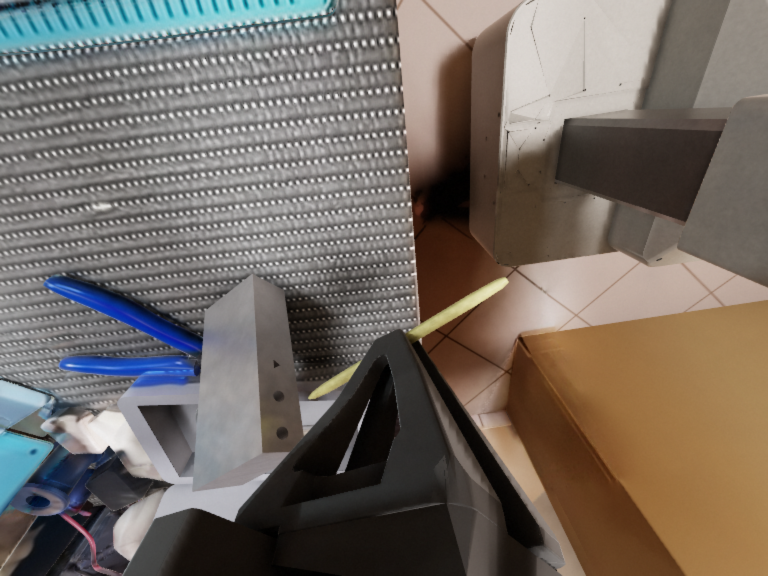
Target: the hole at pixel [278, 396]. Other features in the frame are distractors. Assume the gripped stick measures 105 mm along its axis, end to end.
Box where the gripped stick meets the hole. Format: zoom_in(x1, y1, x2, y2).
zoom_in(240, 360, 350, 470)
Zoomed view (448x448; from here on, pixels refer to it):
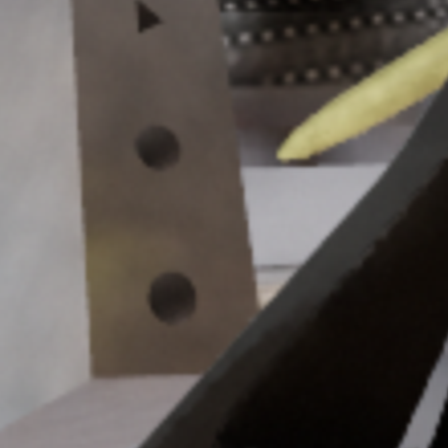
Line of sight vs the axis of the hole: 49°
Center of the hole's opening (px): (158, 147)
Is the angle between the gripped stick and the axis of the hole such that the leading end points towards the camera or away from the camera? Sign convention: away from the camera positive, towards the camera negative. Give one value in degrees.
0
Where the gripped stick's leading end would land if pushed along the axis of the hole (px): (203, 201)
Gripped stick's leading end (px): (281, 155)
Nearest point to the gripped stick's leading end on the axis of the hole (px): (237, 99)
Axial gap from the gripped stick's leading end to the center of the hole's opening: 13 mm
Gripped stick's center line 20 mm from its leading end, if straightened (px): (411, 79)
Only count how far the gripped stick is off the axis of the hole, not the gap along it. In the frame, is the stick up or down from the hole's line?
It's down from the line in the frame.
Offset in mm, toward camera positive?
-3 mm
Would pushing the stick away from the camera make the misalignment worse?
Yes
